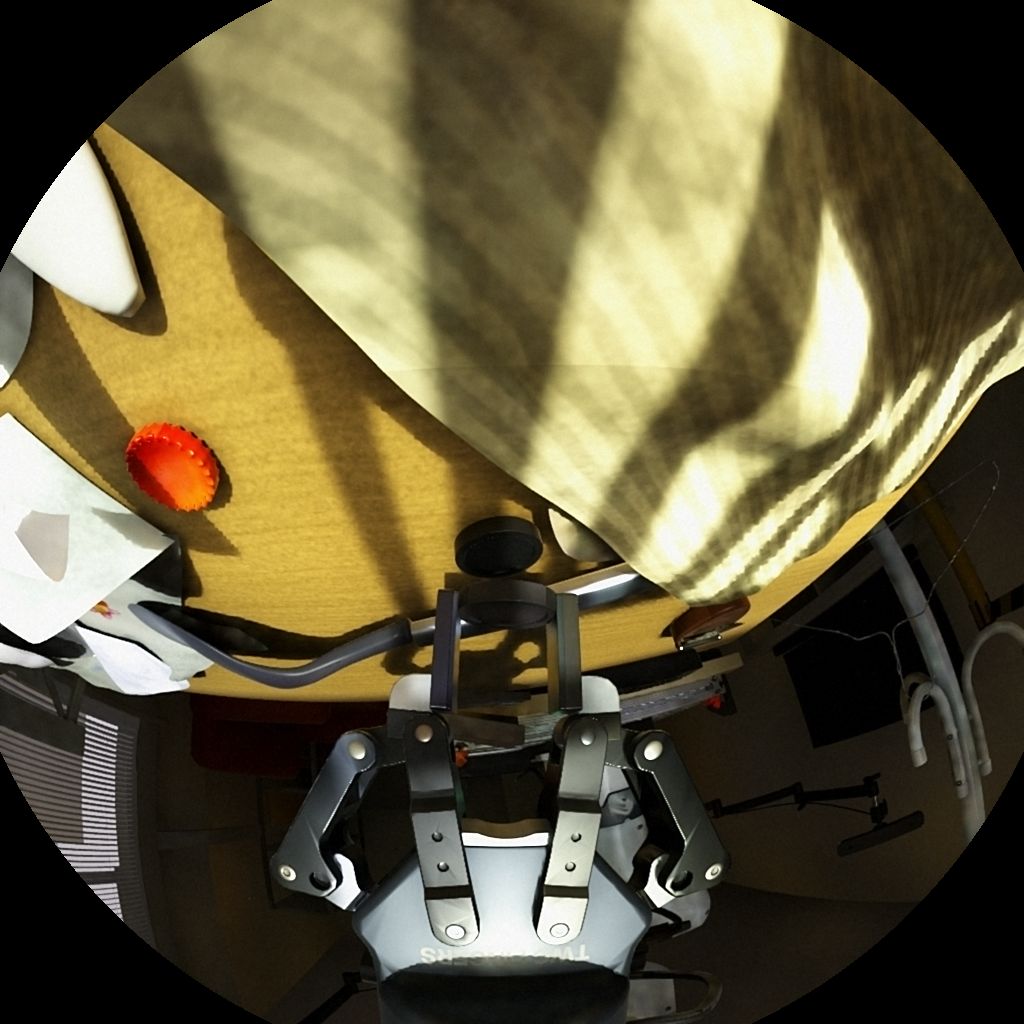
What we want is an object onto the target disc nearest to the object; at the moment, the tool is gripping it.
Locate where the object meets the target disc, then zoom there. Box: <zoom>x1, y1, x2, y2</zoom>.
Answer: <zoom>400, 480, 590, 670</zoom>
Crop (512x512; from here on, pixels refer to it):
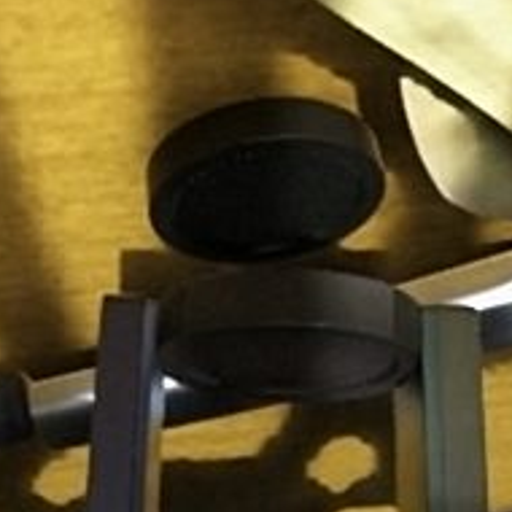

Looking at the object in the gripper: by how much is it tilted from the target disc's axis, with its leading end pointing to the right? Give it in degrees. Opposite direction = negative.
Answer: 10

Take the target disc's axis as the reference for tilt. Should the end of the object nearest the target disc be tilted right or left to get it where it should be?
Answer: left

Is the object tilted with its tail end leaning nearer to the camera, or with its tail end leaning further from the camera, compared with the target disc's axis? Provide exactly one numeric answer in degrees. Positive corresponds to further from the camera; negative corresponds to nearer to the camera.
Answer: 5

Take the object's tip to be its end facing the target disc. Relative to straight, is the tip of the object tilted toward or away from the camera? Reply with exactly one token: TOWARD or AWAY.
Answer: TOWARD

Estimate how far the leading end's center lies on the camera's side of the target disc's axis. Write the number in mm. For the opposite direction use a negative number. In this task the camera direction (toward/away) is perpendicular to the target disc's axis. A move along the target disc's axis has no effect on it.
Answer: 5.9

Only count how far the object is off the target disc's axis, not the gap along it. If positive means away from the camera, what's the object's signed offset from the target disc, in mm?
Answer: -5.9 mm

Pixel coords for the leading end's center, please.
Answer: (289, 316)

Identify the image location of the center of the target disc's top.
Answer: (268, 207)

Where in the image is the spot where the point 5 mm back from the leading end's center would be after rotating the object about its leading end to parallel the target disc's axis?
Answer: (296, 354)

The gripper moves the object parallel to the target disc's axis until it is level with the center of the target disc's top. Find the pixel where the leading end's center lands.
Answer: (266, 184)
